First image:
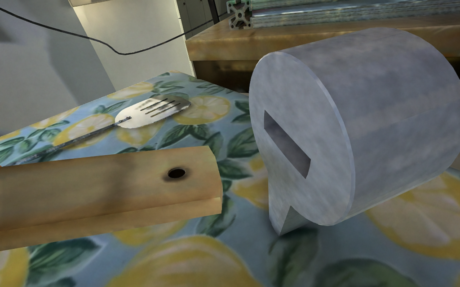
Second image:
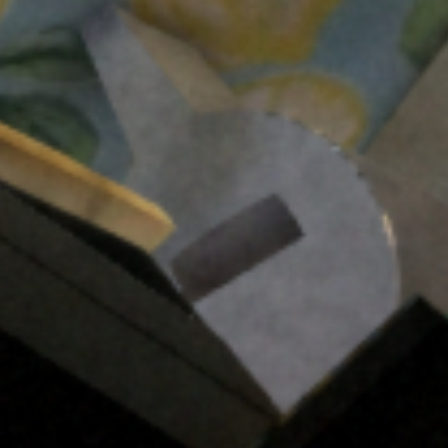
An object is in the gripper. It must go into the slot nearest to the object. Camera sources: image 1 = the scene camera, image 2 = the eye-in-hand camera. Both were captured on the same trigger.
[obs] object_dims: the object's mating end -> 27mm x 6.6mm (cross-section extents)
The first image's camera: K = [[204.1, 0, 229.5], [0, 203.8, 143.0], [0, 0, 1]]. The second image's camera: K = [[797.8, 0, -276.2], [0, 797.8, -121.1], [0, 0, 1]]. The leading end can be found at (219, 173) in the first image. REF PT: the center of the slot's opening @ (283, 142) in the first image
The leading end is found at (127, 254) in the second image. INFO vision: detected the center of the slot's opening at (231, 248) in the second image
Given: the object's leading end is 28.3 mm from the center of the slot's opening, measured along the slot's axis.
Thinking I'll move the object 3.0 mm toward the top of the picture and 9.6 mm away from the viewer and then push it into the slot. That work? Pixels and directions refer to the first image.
No. Tilt the object's tail end 12° toward the bottom of the picture, pivoting on its leading end. Turn it 11° clockwise, as seen from its tail end. Then make that move, and push it straight in.
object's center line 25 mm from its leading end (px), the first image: (134, 184)
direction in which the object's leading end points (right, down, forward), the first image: [0.98, -0.10, 0.19]
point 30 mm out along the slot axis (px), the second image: (139, 208)
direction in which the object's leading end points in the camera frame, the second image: [0.75, 0.44, 0.49]
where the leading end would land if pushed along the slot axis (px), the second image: (214, 289)
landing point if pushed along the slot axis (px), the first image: (297, 145)
